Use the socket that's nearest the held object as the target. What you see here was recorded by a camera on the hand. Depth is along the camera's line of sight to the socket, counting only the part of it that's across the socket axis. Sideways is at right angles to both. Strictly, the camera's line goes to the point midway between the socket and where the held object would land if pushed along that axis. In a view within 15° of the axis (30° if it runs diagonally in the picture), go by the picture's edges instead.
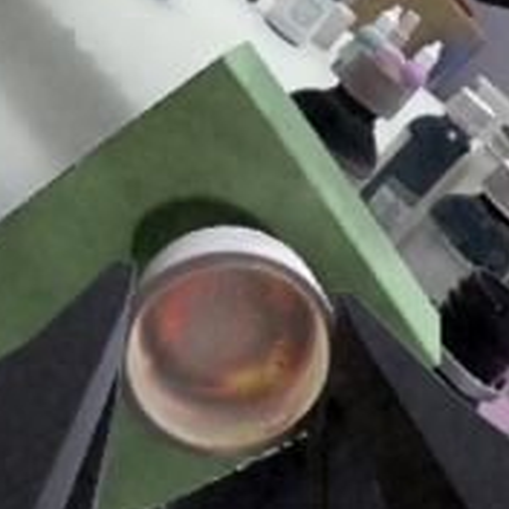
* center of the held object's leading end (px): [225, 317]
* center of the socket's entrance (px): [201, 284]
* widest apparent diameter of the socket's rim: 186 px
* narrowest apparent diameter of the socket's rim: 166 px
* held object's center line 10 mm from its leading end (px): [227, 343]
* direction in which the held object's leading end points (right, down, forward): [0.02, -0.22, 0.98]
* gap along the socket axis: 17.3 mm
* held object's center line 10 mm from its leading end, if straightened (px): [209, 347]
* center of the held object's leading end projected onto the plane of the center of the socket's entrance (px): [248, 275]
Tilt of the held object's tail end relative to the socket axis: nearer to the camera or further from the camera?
nearer
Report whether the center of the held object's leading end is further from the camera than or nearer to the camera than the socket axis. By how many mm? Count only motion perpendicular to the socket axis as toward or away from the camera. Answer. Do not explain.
5.9 mm nearer
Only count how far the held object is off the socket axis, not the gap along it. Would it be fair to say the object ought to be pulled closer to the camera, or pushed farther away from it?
pushed
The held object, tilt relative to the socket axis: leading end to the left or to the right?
left
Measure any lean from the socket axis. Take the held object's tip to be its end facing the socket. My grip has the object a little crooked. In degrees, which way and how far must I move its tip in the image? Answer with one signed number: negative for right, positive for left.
-10°
